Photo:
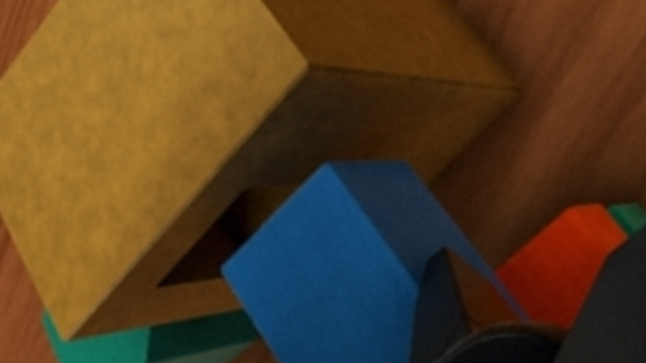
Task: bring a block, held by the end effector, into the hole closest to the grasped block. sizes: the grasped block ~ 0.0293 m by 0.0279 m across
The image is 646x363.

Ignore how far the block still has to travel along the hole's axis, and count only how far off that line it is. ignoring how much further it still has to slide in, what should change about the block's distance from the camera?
make it farther
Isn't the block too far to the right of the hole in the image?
Yes
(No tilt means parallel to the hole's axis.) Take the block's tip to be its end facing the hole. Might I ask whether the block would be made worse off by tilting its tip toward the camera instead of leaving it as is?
Yes
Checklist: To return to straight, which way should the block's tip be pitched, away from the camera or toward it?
The tip should be pitched 2.9° away from the camera.
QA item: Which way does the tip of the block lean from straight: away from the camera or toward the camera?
The tip leans 2.9° toward the camera.
